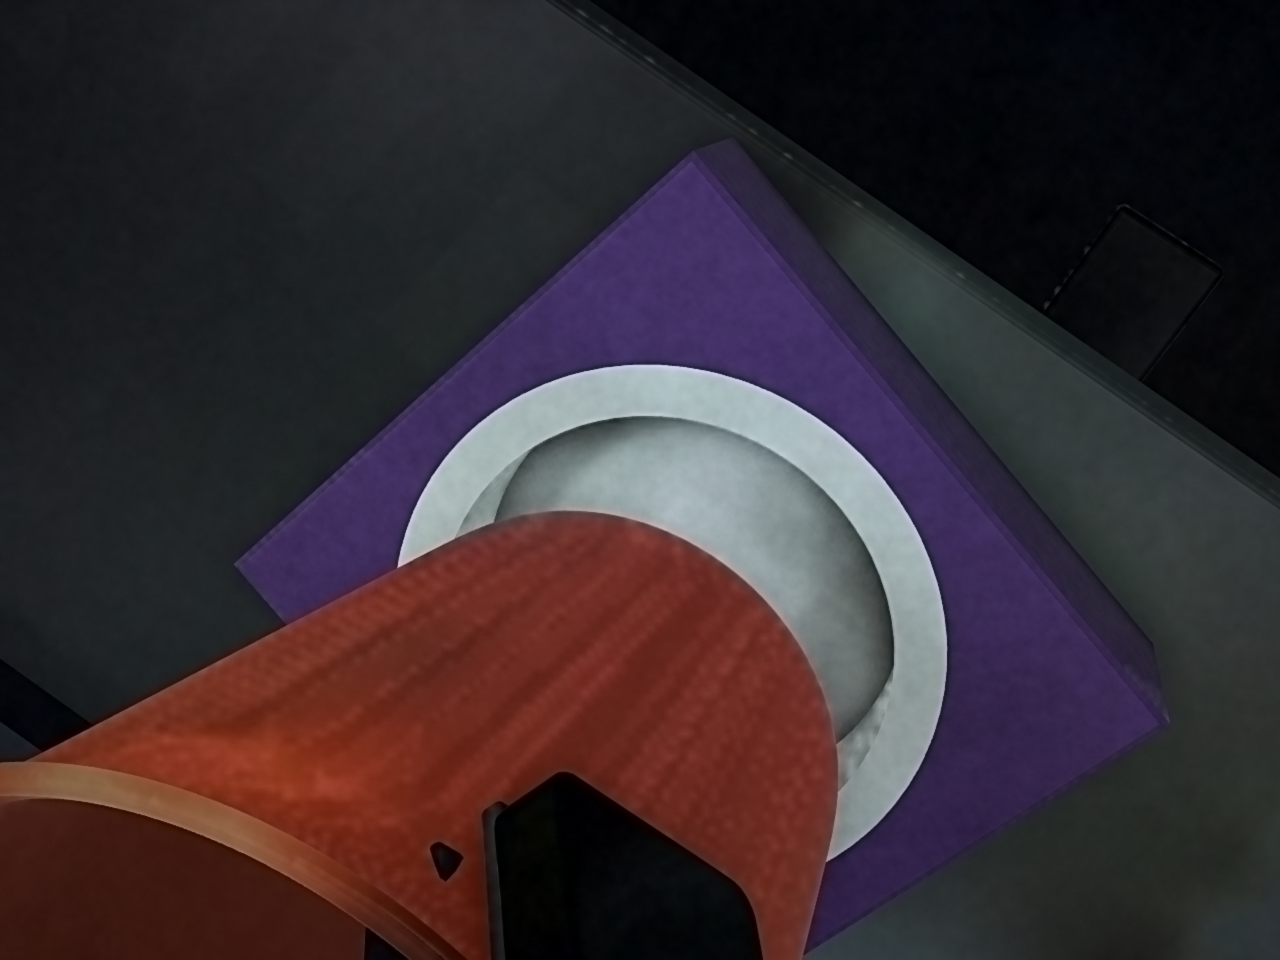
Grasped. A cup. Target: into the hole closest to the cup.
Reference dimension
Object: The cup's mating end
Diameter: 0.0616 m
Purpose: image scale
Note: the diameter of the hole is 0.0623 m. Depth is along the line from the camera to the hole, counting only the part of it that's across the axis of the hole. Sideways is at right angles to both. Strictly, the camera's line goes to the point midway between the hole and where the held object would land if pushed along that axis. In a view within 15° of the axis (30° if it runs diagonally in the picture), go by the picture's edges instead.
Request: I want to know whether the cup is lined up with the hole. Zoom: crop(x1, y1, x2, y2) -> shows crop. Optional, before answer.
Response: crop(300, 170, 1080, 950)
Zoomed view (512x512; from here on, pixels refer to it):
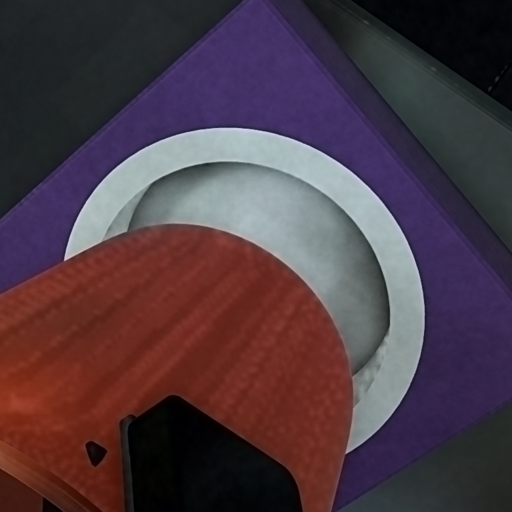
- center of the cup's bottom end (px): [202, 366]
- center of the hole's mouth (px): [235, 310]
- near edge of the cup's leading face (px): [272, 248]
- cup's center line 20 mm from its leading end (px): [157, 423]
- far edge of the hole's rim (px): [167, 422]
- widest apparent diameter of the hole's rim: 306 px
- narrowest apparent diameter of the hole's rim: 276 px
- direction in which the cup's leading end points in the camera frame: [0.35, -0.33, 0.88]
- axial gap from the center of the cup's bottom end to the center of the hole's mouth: 25.4 mm
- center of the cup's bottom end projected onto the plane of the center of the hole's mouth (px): [233, 314]
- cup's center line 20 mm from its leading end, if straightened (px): [171, 417]
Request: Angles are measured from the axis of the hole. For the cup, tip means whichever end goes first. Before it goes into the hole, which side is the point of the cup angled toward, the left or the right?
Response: It's angled toward the right.
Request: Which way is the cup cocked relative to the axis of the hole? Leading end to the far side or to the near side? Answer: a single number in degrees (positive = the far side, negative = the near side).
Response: -7
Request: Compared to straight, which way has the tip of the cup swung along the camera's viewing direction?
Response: Toward the camera
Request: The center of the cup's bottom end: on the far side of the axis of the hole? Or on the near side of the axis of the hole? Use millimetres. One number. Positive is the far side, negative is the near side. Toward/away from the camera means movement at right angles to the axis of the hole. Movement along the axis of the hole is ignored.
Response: 1.1
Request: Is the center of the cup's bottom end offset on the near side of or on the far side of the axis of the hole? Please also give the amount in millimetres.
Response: 1.1 mm to the far side
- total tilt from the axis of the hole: 8 degrees
